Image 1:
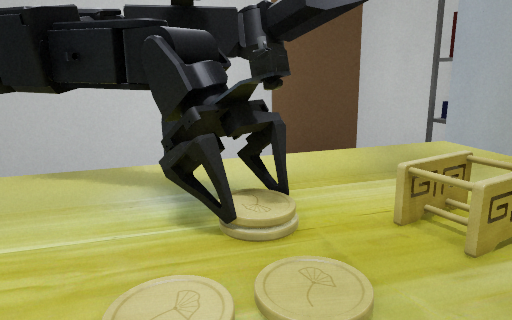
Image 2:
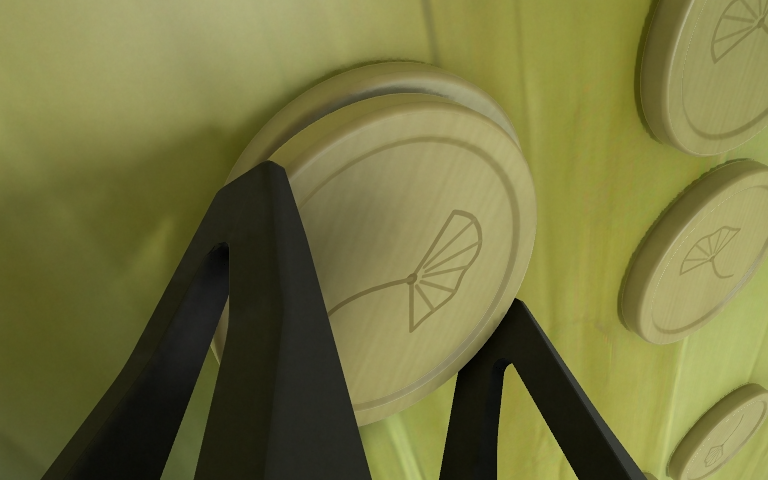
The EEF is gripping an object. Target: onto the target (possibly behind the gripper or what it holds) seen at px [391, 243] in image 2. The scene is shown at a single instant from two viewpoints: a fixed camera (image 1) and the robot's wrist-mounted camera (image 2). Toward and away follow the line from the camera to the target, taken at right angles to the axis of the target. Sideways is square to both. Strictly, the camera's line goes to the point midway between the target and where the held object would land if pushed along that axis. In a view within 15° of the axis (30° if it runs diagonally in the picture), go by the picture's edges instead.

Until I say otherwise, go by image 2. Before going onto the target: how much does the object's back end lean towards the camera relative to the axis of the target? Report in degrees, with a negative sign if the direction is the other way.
1
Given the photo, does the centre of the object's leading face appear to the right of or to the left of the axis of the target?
left
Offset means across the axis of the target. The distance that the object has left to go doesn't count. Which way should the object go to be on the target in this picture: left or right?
right
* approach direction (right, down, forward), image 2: [-0.48, -0.50, 0.72]
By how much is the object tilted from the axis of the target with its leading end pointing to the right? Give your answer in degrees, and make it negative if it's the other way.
-4
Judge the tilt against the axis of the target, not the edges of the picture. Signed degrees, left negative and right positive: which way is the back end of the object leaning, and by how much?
+4°
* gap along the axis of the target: 3.1 mm
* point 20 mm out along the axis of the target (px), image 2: (440, 294)
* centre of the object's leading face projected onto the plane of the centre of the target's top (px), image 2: (370, 257)
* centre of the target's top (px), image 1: (258, 215)
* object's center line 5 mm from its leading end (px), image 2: (389, 276)
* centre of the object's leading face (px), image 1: (256, 210)
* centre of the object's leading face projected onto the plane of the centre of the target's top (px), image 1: (256, 213)
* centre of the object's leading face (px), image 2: (377, 265)
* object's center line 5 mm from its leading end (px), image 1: (256, 205)
